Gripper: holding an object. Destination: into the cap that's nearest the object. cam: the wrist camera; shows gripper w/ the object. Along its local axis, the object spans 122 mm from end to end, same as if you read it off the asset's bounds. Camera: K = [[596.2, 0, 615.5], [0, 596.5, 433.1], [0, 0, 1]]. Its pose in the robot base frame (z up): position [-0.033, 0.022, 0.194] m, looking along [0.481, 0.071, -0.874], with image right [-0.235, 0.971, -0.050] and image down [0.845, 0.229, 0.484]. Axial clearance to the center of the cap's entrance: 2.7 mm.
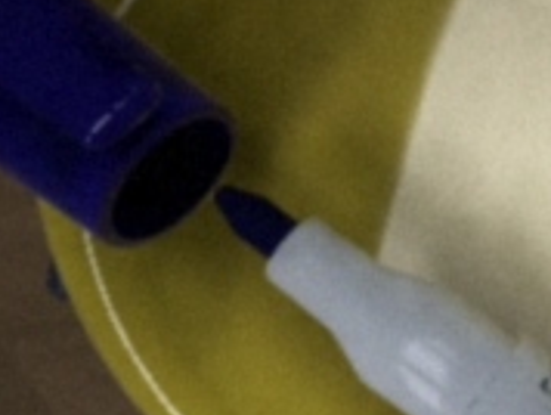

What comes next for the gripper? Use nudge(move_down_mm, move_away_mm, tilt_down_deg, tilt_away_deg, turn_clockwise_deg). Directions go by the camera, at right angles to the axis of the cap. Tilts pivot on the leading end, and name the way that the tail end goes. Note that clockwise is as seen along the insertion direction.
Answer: nudge(1.6, 0.2, 0, 1, 0)

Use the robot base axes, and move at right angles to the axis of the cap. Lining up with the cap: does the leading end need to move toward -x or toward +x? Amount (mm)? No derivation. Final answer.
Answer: 1 mm +x

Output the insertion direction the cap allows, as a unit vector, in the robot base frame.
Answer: [-0.49, -0.87, 0.02]

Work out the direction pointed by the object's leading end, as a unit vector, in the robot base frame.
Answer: [-0.48, -0.88, 0.01]

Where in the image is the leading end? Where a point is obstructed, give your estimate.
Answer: (216, 189)

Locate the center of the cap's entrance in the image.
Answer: (175, 180)

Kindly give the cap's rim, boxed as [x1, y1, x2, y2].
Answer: [111, 119, 230, 239]

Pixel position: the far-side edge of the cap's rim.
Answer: (201, 199)

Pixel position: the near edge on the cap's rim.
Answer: (142, 156)

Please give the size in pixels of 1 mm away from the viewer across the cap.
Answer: 5.4

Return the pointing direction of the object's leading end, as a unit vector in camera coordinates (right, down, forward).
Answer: [-0.74, -0.60, -0.30]

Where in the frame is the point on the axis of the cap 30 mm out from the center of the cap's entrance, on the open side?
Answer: (455, 394)

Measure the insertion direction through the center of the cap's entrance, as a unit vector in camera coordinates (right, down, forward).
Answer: [-0.73, -0.60, -0.32]

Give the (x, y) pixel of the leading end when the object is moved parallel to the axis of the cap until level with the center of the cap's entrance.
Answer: (186, 166)
